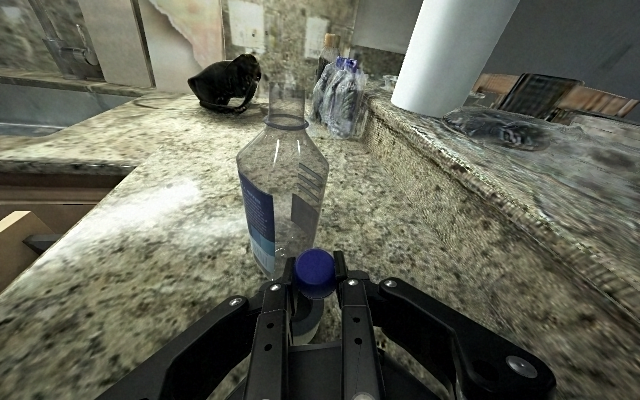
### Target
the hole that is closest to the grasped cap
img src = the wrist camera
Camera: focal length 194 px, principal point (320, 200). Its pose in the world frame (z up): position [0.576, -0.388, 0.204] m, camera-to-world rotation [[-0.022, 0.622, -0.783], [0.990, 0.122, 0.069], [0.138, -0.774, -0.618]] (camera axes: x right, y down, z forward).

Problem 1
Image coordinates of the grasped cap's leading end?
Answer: (317, 279)
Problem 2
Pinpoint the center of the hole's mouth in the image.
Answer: (294, 301)
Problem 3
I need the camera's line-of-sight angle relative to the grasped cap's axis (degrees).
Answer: 22.9°
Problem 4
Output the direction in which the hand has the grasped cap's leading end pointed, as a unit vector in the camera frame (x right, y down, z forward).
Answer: [0.03, 0.71, 0.71]
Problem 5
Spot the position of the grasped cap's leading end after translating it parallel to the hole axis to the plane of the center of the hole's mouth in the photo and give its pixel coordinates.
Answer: (311, 301)
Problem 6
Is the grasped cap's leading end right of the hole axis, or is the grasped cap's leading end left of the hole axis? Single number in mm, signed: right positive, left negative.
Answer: 14.8
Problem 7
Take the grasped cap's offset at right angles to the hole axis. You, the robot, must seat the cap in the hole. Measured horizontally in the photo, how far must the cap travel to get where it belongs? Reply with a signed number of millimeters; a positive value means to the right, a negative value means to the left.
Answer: -14.8 mm
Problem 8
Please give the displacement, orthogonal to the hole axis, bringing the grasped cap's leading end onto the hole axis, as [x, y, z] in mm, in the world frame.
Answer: [1.3, -15.0, 0.0]
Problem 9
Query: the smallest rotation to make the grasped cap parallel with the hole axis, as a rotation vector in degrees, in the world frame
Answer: [-9, -7, 0]
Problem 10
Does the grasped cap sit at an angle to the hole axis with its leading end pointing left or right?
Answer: Right
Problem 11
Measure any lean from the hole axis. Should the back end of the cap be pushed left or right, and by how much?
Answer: Right, 8.6°
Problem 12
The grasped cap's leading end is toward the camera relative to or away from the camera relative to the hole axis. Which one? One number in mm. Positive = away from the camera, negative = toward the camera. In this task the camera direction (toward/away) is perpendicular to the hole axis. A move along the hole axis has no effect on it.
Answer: 2.8
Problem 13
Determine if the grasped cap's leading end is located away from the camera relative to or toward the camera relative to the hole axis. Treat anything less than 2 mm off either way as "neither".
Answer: Away
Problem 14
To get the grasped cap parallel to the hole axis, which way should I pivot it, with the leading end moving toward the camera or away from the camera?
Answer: Toward
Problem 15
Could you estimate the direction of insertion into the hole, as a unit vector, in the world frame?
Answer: [0.00, 0.00, -1.00]
